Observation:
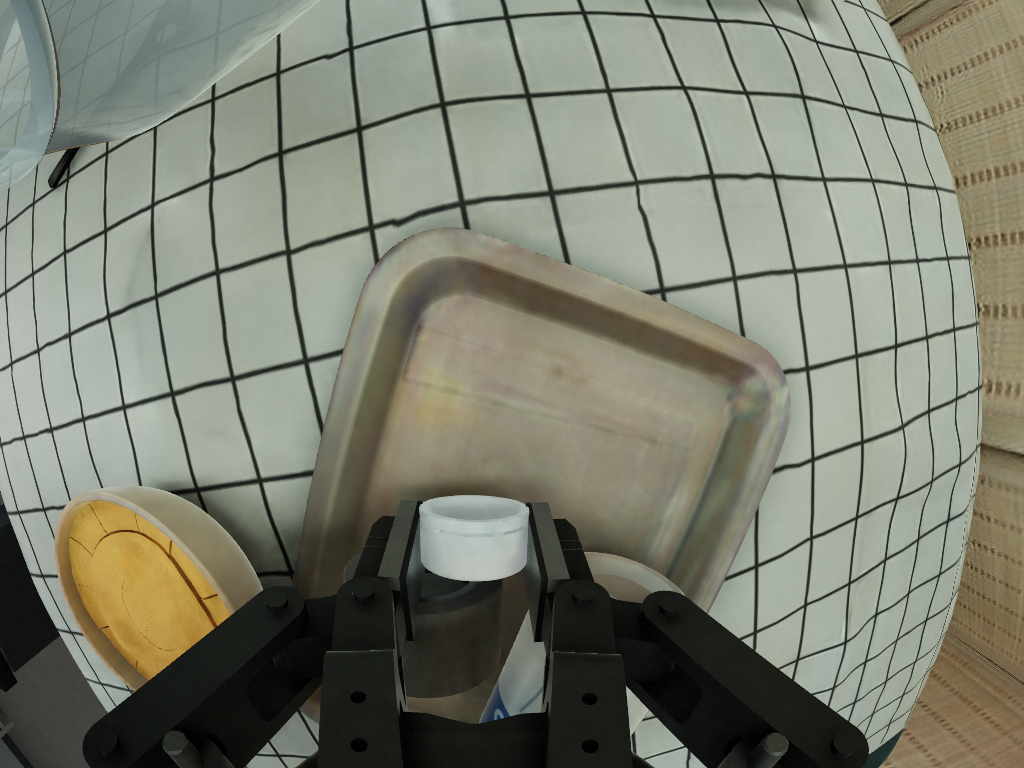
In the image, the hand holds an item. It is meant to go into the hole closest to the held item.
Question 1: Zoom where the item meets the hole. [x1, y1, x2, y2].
[270, 390, 630, 750]
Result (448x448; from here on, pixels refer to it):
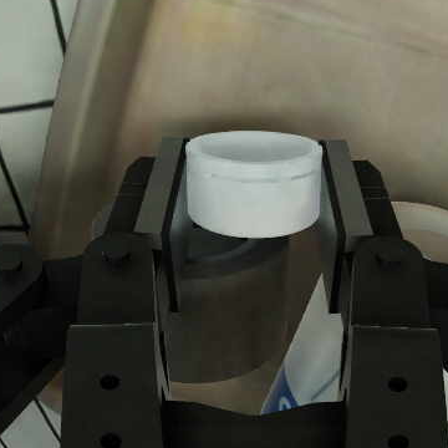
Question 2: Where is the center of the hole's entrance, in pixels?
[190, 224]
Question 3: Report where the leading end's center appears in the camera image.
[253, 214]
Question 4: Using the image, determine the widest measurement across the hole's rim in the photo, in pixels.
127 px
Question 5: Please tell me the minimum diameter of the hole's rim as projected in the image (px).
61 px
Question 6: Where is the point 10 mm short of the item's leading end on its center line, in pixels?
[253, 173]
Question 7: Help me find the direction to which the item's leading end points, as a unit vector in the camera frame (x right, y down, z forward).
[-0.03, 1.00, -0.03]
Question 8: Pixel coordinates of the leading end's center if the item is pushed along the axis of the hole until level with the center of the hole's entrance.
[253, 241]
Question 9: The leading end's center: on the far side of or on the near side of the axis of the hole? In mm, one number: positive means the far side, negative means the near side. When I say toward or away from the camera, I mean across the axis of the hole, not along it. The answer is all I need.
-8.3
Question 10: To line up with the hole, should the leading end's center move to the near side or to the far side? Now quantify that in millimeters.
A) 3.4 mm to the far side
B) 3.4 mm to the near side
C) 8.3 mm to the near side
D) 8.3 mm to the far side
D
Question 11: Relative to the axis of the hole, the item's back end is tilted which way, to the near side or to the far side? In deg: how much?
far side, 7°
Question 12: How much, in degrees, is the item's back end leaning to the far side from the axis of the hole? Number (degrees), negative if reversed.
7
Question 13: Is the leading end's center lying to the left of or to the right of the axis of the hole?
right
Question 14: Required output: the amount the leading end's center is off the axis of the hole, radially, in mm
17.2 mm
